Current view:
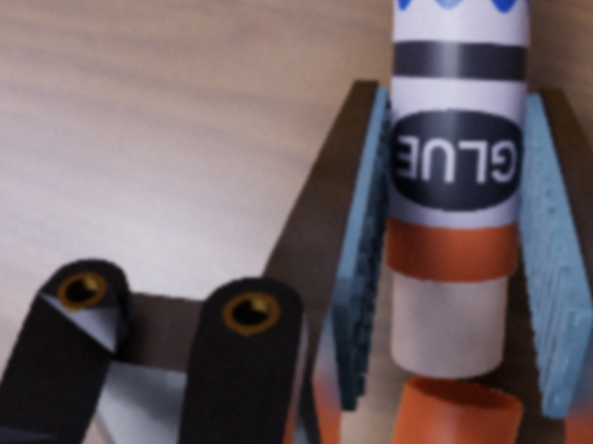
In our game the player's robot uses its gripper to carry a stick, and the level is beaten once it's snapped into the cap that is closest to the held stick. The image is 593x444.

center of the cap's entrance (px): (464, 393)
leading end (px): (446, 354)
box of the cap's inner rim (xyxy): [412, 377, 517, 409]
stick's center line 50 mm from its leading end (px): (457, 114)
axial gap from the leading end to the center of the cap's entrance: 0.0083 m
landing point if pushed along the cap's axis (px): (438, 392)
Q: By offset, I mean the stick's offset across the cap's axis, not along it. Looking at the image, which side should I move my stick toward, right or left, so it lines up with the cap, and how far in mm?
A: Right, 5.6 mm
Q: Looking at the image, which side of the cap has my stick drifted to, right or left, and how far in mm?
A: Left, 5.6 mm
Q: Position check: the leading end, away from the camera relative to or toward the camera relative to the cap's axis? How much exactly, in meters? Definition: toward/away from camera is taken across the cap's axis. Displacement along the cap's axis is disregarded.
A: Unclear from this view: somewhere between 0.0100 m toward and 0.0020 m away. A closer look or another angle would help.
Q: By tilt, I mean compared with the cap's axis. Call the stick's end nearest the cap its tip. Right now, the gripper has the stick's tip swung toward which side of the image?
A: Right
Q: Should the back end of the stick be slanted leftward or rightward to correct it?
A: It should be slanted rightward.
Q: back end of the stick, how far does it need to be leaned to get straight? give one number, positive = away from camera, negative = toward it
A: +16°
